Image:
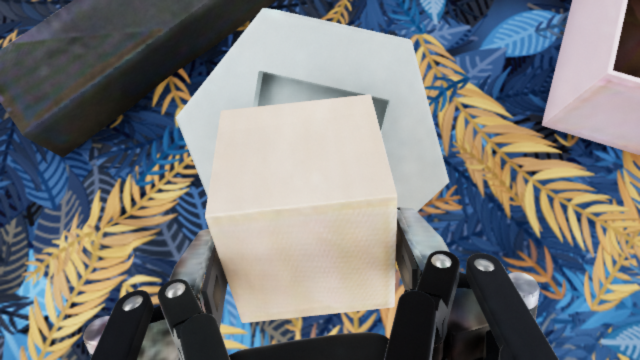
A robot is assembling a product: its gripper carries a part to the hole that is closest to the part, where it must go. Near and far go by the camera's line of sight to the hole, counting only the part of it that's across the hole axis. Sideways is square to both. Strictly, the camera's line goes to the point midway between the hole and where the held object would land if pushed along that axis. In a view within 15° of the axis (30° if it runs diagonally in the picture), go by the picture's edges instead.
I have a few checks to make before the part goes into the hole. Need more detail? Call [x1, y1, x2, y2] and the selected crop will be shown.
[170, 0, 470, 300]
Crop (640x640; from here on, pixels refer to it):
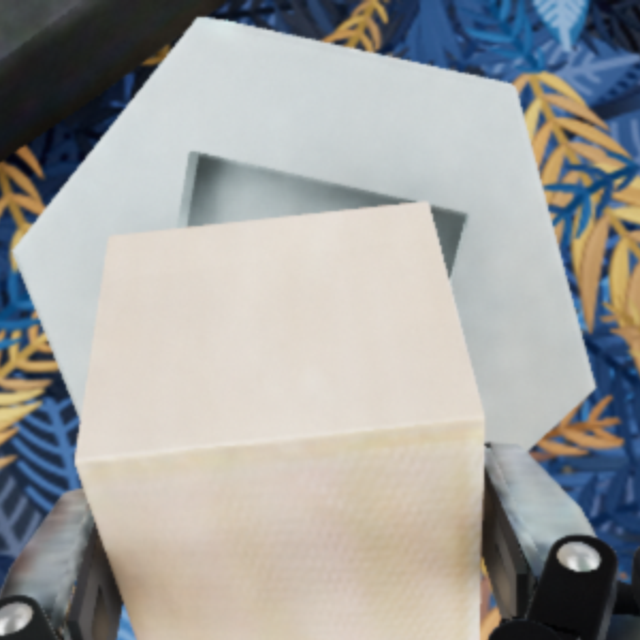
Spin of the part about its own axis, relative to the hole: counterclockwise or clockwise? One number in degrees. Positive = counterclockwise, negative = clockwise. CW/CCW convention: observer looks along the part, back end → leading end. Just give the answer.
16
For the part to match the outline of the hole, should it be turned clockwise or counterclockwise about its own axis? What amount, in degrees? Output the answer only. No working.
clockwise, 16 degrees
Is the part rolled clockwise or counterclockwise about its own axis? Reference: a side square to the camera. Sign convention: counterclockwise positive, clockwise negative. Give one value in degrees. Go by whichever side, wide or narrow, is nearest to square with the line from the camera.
3
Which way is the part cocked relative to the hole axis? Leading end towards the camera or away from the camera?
towards
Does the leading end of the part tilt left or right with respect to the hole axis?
left
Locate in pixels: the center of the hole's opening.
[299, 319]
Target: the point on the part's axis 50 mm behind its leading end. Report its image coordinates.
[297, 531]
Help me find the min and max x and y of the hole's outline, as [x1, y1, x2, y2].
[145, 150, 469, 476]
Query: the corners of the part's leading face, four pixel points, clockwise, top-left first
[107, 234], [428, 199], [433, 431], [167, 460]
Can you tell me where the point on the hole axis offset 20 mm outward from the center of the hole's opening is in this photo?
[286, 343]
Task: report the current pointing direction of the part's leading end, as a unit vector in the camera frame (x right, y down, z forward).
[-0.06, -0.66, 0.74]
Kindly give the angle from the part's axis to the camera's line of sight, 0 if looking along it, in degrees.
39 degrees
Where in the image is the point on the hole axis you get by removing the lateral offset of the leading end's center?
[286, 342]
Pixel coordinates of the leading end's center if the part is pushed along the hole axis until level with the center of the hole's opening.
[298, 318]
